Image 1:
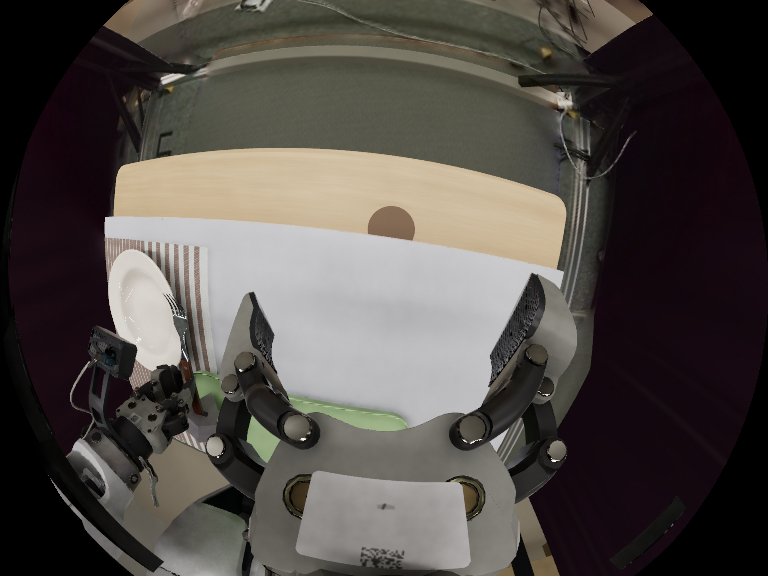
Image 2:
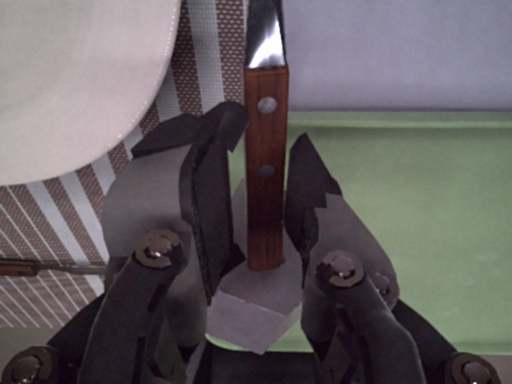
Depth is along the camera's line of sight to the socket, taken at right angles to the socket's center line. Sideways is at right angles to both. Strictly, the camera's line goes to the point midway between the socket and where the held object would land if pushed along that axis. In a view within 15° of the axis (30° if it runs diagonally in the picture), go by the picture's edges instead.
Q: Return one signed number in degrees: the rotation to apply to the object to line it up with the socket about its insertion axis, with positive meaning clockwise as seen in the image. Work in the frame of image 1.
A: -7
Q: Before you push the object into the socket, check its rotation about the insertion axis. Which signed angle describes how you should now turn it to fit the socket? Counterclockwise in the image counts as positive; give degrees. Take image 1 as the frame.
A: +7°
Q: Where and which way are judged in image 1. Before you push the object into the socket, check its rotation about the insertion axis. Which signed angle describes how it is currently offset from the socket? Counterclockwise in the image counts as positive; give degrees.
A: -7°
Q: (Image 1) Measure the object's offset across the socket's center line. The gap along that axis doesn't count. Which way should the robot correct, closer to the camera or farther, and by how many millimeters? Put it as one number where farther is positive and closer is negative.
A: +4.5 mm
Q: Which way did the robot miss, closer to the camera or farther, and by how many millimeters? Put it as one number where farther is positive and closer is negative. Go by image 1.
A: -4.5 mm
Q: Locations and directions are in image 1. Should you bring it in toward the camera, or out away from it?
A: Out away from it
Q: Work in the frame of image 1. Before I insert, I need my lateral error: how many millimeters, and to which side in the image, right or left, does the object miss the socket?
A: 6.1 mm, left
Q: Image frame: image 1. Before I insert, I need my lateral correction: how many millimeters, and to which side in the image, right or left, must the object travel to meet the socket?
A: 6.1 mm, right
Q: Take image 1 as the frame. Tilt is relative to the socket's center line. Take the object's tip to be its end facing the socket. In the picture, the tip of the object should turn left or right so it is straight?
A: left
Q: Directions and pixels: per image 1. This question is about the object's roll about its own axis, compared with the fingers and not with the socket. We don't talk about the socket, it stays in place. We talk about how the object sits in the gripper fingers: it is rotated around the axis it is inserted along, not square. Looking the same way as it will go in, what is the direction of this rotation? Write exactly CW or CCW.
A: CCW
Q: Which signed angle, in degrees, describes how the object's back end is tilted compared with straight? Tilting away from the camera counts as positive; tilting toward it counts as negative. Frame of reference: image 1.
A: +8°
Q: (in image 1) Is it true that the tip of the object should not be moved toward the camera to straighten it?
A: Yes
